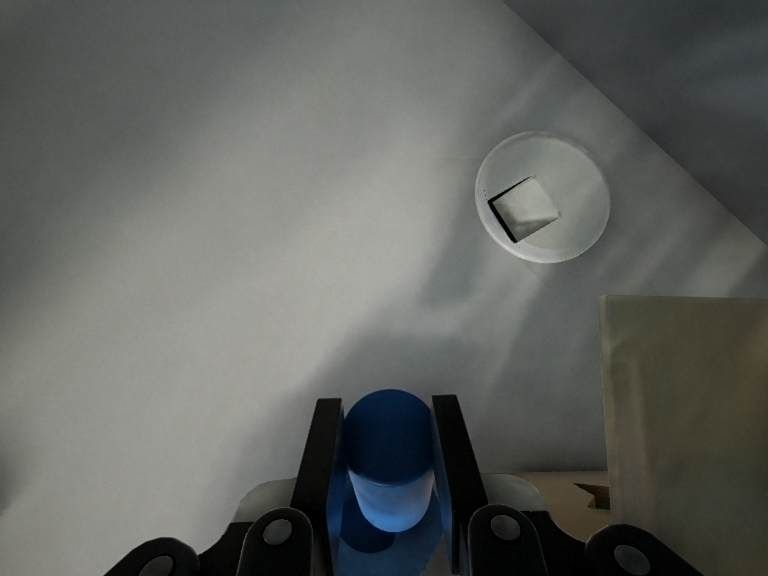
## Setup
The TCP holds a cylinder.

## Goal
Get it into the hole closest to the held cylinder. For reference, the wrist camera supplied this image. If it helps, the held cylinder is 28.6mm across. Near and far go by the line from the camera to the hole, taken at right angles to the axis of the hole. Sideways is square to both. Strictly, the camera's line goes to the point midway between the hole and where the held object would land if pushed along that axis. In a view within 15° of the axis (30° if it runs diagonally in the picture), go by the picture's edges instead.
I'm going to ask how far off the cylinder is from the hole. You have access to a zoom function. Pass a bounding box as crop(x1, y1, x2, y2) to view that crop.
crop(290, 370, 490, 570)
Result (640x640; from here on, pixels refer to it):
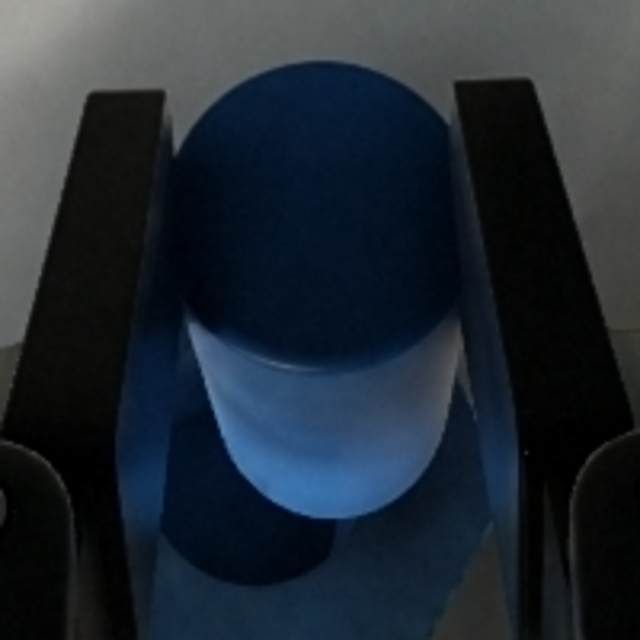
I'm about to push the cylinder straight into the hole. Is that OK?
No. Swing the cylinder's back end 7.4° right and 3.8° away from the camera, pivoting on its leading end. Move the cylinder 6 mm left and 7 mm toward the camera. Then slide it straight in.
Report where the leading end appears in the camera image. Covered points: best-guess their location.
(331, 387)
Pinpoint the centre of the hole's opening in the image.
(256, 448)
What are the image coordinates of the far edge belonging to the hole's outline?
(298, 337)
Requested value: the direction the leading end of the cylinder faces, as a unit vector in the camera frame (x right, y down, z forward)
[0.04, 0.67, 0.74]
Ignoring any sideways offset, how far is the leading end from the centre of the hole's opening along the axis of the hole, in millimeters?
Hard to tell when looking along the axis: probably 5 to 25 mm. A look from the side would help.
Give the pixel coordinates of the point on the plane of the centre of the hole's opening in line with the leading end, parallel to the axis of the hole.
(320, 412)
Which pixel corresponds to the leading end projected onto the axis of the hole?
(264, 424)
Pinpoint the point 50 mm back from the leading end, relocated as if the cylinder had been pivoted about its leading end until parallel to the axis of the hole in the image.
(398, 226)
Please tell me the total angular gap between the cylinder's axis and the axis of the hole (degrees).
8.4°
